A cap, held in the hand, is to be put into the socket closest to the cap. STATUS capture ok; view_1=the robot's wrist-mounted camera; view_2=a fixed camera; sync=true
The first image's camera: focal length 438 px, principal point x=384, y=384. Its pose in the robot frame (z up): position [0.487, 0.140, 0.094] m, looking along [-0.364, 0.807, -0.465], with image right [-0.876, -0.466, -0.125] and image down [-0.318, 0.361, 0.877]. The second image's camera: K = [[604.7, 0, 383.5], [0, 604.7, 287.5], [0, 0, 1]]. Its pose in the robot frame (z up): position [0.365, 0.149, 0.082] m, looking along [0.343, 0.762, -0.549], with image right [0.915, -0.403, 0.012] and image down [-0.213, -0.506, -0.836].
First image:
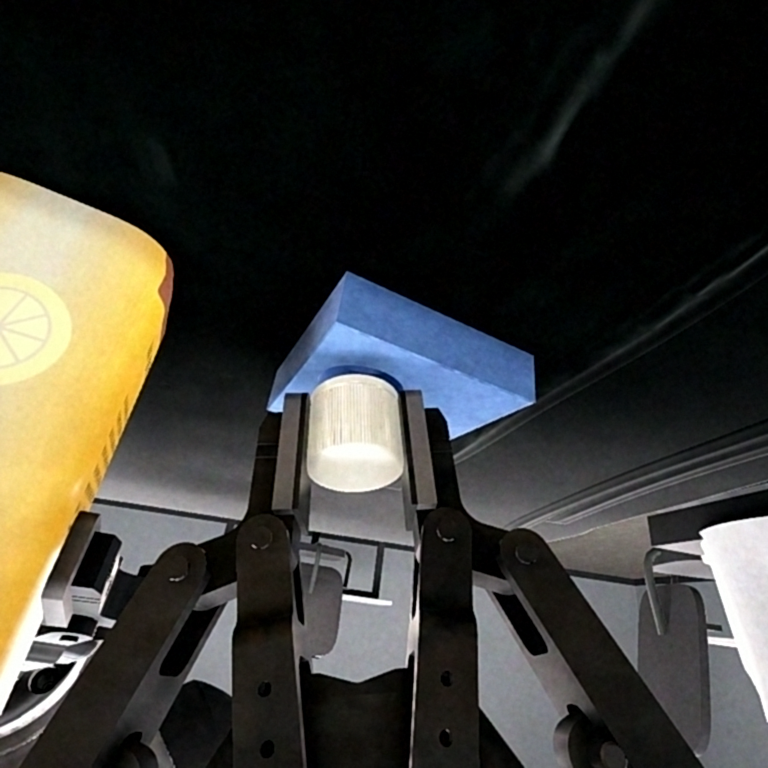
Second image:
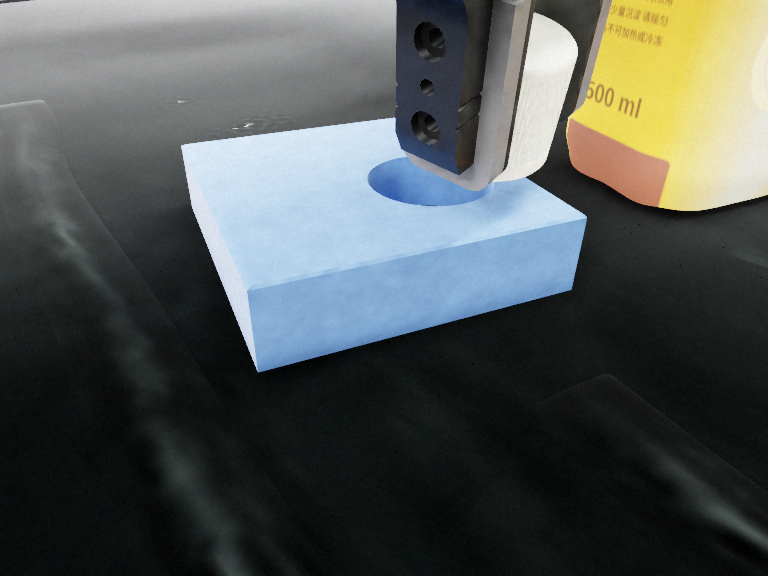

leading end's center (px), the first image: x=354, y=402
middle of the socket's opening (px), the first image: x=360, y=387
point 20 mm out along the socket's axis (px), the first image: x=352, y=437
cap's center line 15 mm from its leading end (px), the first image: x=355, y=441
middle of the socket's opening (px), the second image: x=430, y=178
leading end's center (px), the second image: x=484, y=142
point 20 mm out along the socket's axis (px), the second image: x=435, y=99
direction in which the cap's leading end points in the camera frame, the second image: [-0.05, 0.66, 0.75]
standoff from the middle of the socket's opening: 13.1 mm
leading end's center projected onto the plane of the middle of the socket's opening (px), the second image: x=478, y=194
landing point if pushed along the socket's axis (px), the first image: x=360, y=368

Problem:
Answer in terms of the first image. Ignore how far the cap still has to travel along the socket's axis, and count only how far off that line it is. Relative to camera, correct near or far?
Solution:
Far

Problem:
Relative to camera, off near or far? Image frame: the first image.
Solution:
Near

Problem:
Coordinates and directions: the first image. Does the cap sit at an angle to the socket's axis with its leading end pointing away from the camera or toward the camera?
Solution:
away

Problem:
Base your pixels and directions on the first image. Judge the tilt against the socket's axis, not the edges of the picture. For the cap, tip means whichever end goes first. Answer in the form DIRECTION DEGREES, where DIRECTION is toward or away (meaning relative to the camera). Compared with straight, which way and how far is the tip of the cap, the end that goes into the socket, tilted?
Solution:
away 12.4

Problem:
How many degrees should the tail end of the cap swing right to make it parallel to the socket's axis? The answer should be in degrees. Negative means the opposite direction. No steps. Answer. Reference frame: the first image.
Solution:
-8.8

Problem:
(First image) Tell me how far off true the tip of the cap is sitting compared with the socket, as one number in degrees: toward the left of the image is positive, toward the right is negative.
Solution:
8.8°
